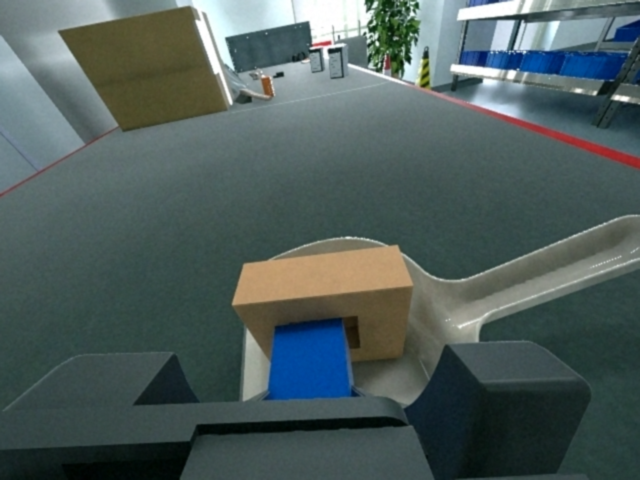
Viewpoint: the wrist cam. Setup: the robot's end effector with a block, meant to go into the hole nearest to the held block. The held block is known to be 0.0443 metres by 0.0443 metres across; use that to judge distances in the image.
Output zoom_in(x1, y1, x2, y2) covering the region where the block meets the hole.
zoom_in(210, 280, 390, 460)
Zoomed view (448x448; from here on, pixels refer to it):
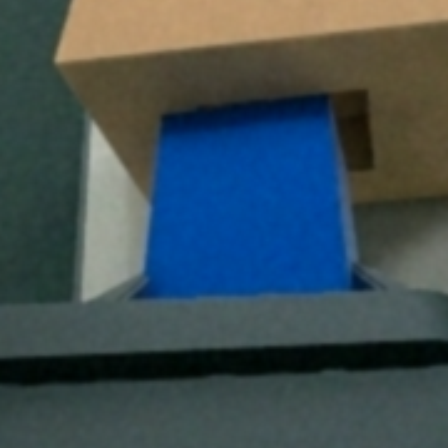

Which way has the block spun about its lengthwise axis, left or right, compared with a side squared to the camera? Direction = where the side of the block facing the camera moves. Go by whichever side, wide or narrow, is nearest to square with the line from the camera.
left

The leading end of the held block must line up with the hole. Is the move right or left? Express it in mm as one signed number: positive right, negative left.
+9

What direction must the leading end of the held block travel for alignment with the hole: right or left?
right

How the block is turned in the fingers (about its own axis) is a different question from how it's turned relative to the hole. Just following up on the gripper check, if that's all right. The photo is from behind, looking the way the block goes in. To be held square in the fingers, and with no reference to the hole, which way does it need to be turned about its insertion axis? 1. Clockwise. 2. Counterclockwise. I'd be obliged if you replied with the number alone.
1

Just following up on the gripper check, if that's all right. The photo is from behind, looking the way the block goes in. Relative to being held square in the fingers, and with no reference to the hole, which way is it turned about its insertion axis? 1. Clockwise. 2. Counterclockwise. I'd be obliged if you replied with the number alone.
2

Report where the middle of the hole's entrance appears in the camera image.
(291, 140)

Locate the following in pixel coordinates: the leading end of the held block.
(260, 144)

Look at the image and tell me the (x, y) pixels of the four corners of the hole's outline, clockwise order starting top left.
(194, 106), (367, 88), (374, 169), (228, 182)

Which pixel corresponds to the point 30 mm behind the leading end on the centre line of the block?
(262, 261)

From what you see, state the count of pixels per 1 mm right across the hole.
3.5

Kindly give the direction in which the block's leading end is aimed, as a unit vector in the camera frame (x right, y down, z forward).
[-0.03, -0.65, 0.76]

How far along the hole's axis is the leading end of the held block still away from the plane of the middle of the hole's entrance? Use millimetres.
1 mm

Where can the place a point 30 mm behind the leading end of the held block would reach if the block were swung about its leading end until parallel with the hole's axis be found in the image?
(260, 262)

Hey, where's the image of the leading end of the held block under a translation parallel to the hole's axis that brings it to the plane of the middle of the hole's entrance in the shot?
(260, 141)

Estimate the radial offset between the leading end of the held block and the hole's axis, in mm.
9 mm

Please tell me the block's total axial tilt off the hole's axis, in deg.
1°
